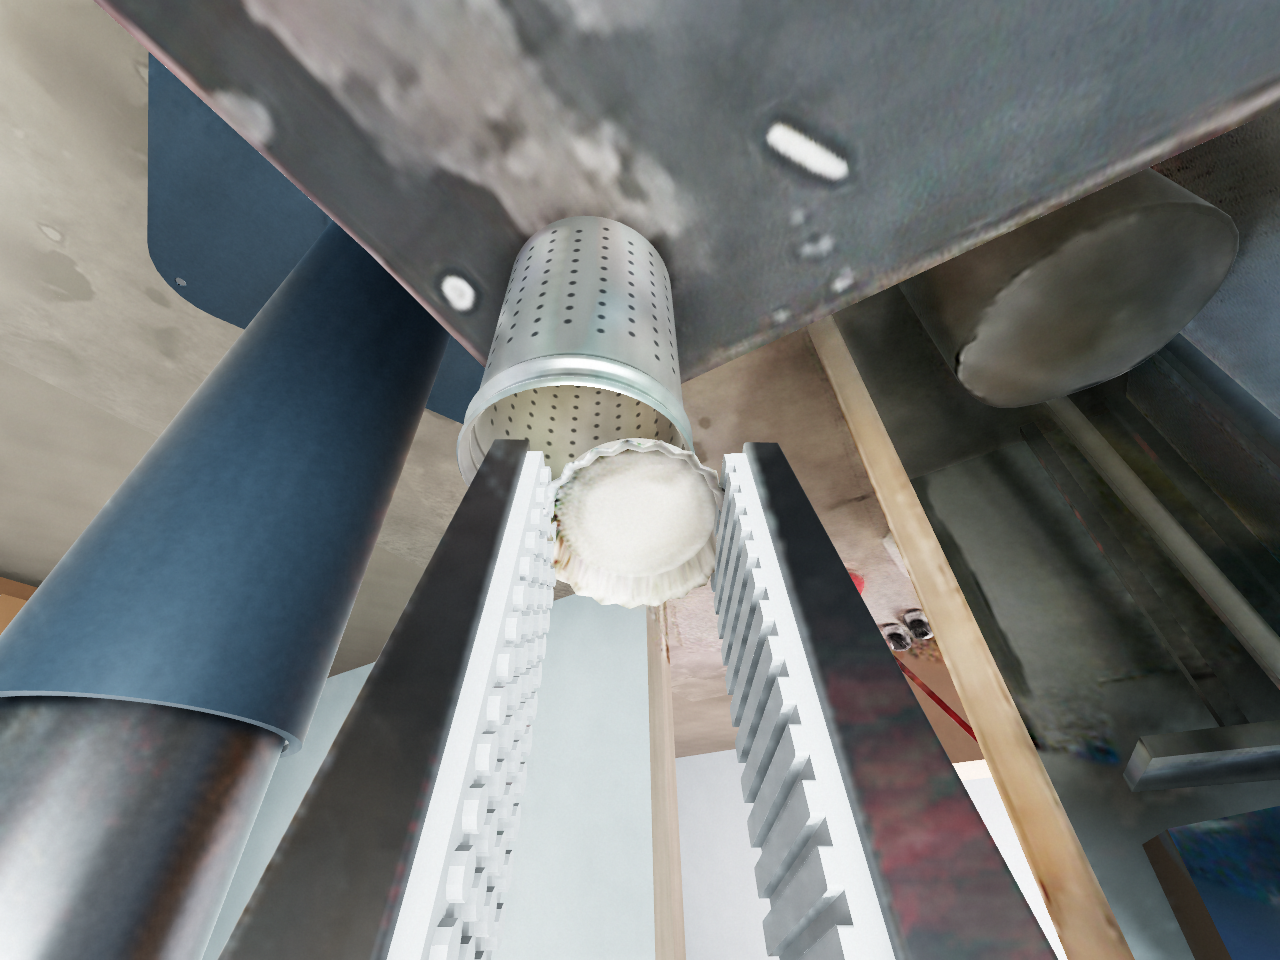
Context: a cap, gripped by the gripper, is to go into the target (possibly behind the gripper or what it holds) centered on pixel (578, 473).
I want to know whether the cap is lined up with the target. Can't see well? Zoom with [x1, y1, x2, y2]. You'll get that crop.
[370, 190, 980, 800]
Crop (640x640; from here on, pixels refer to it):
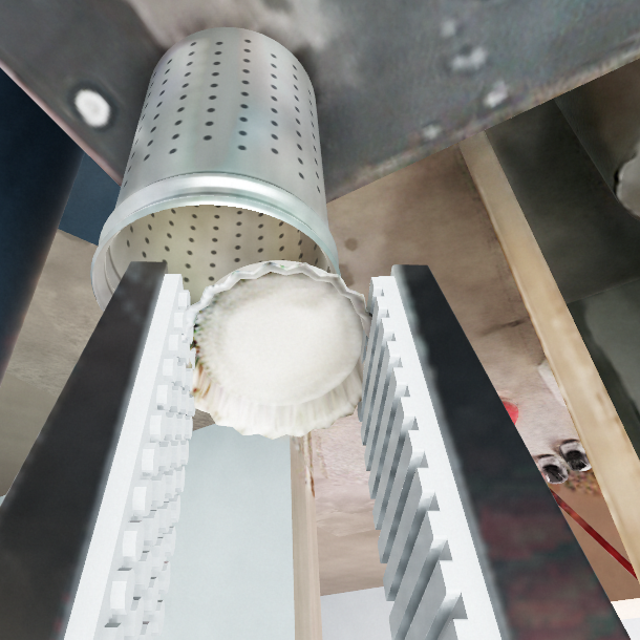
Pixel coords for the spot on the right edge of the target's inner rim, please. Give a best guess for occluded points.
(337, 300)
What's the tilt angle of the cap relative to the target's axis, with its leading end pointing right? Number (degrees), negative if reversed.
1
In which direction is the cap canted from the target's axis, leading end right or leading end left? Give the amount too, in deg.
right, 1°
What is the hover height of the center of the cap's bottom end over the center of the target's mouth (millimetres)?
7.4 mm
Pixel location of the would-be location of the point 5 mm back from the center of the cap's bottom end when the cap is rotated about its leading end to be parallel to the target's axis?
(278, 364)
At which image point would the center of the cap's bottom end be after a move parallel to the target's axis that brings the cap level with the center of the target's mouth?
(277, 296)
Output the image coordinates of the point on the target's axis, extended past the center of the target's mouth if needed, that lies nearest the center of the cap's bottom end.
(215, 336)
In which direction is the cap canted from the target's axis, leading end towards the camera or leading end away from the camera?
away
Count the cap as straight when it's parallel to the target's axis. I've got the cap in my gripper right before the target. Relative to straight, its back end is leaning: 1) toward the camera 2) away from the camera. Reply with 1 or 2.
1
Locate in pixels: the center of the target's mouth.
(218, 296)
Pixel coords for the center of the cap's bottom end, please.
(278, 335)
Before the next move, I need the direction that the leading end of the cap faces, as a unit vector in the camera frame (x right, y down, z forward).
[-0.02, -0.52, 0.86]
